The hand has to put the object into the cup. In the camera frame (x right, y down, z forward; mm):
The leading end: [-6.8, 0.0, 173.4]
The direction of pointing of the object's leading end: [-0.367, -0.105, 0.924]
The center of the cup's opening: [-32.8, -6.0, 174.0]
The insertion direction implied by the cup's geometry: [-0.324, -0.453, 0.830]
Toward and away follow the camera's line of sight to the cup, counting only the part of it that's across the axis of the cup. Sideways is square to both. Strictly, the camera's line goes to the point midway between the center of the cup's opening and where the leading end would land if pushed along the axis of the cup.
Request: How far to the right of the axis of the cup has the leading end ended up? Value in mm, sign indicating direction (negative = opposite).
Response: 20.1
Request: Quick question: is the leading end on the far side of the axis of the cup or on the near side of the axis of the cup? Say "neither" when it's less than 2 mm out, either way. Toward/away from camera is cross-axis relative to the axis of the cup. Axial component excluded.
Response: far side
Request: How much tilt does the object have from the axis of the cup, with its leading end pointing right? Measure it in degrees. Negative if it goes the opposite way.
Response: -11
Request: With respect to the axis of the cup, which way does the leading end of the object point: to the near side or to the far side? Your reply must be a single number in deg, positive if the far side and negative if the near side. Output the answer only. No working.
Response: 18
